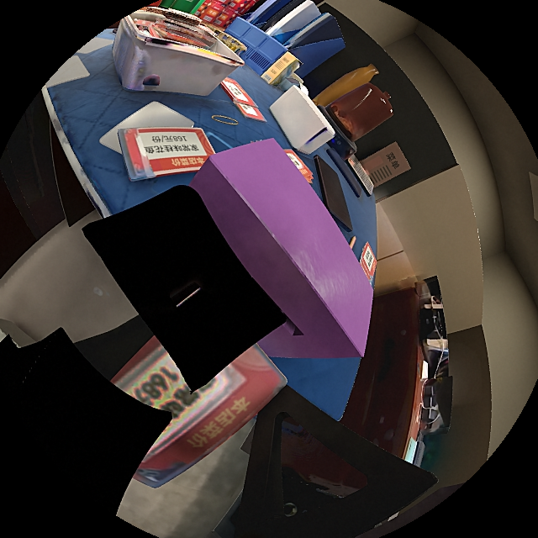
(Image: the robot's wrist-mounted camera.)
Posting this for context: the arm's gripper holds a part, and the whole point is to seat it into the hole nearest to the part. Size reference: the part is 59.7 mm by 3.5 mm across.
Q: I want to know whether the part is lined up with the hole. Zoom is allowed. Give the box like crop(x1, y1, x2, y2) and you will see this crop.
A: crop(100, 170, 410, 480)
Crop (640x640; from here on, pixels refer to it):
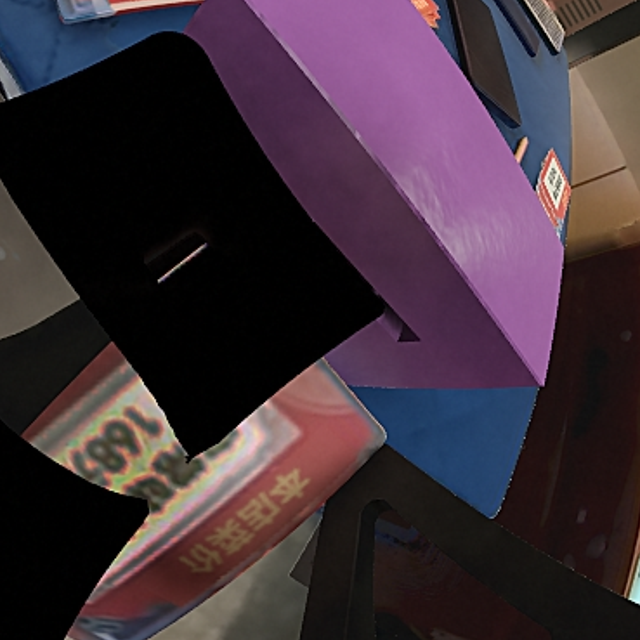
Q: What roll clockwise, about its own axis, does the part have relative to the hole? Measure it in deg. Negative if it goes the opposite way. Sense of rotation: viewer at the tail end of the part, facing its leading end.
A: 2
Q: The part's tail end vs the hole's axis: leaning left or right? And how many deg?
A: 16° left
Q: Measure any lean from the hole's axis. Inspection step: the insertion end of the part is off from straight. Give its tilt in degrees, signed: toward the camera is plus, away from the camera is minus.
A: 12°
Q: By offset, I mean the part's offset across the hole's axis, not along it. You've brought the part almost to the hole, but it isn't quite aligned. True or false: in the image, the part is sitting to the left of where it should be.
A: False
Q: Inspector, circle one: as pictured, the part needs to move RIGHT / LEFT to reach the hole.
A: Left
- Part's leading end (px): (315, 350)
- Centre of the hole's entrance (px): (332, 258)
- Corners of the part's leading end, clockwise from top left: (225, 232), (230, 232), (389, 435), (381, 430)
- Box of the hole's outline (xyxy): [227, 142, 421, 342]
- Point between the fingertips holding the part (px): (276, 378)
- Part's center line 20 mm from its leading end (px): (241, 417)
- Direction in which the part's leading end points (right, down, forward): [0.69, -0.57, 0.46]
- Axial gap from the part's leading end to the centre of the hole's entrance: 21 mm
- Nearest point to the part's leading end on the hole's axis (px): (284, 332)
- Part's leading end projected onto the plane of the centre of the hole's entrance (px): (360, 273)
